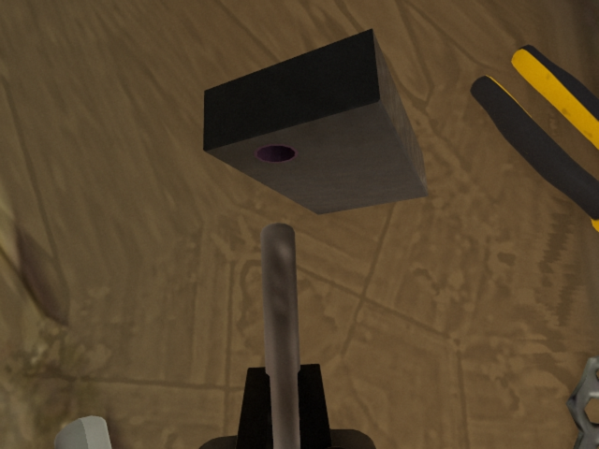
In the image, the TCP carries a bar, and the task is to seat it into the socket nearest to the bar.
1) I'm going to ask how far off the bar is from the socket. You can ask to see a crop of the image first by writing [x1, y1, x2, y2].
[150, 110, 440, 400]
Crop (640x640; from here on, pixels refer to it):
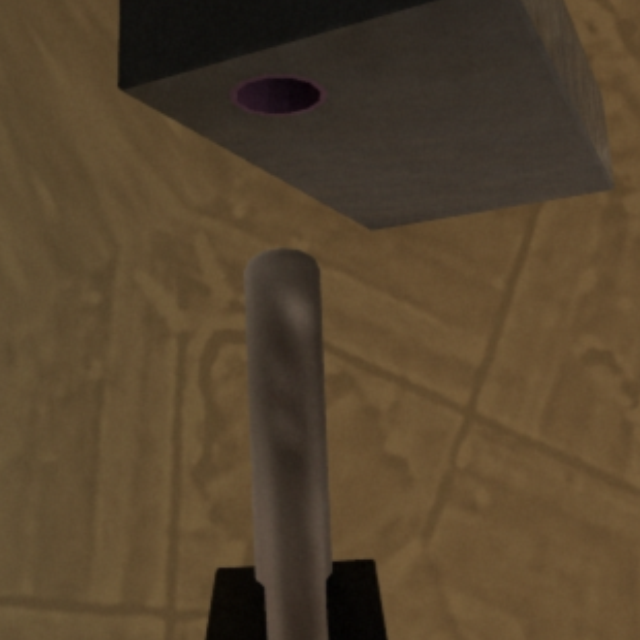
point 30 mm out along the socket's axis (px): (284, 269)
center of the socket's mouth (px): (278, 96)
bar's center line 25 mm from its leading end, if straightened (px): (285, 408)
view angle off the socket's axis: 65°
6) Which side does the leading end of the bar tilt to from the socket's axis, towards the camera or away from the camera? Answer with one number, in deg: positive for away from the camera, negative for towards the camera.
-12
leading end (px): (280, 247)
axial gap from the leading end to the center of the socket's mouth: 27 mm
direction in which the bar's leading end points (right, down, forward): [-0.05, -1.00, 0.03]
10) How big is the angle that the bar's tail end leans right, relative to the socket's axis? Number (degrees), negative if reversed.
1
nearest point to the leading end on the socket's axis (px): (283, 251)
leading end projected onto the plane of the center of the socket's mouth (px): (275, 90)
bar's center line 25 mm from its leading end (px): (288, 406)
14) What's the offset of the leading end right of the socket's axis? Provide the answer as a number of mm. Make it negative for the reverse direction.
-1
